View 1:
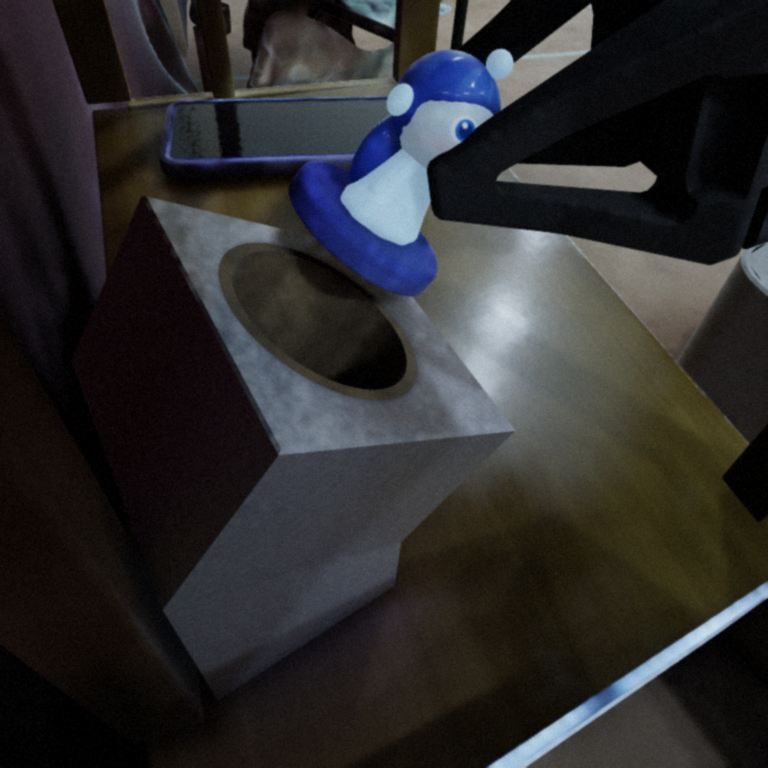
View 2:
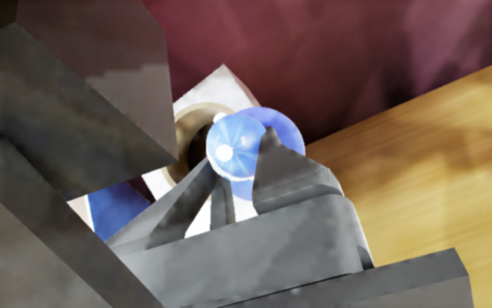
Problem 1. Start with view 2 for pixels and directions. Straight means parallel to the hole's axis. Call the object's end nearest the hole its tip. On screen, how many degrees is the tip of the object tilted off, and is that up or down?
4.1°, up
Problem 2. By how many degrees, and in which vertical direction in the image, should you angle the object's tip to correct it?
4.1° down
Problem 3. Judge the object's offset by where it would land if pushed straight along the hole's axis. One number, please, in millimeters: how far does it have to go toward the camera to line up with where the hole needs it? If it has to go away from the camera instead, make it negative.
-31 mm
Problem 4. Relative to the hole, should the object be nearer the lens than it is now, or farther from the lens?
Farther
